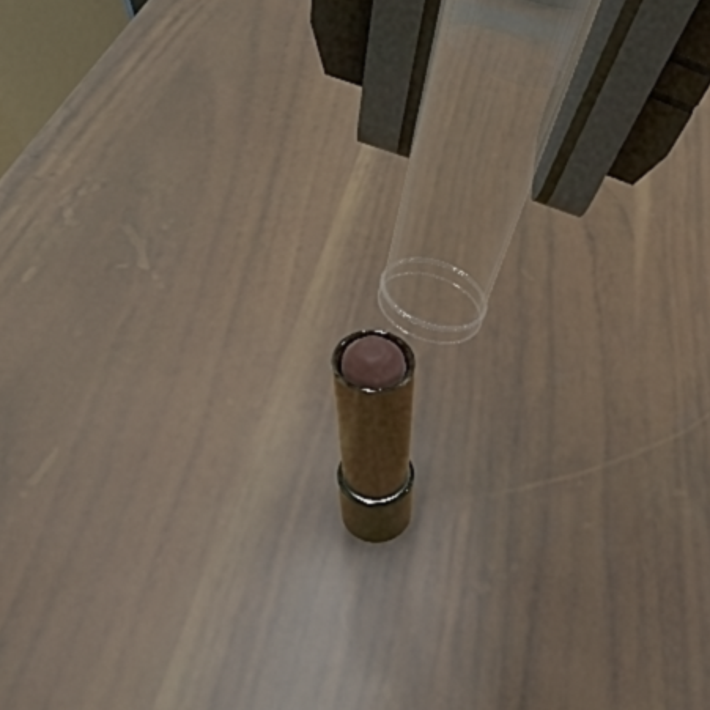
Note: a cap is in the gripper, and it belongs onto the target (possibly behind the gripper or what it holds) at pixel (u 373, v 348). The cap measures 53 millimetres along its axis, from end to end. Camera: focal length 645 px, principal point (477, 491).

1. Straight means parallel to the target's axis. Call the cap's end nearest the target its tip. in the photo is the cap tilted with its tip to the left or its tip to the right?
left
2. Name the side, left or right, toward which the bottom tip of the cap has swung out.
left
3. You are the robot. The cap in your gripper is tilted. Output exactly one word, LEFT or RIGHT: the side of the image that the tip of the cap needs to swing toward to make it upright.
RIGHT
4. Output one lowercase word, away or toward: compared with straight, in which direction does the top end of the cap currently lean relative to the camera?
away
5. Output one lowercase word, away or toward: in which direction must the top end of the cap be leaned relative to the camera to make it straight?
toward
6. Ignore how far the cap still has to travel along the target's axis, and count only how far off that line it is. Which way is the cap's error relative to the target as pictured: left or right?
Right
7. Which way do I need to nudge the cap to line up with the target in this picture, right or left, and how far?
Left, 10 mm
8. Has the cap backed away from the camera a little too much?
Yes
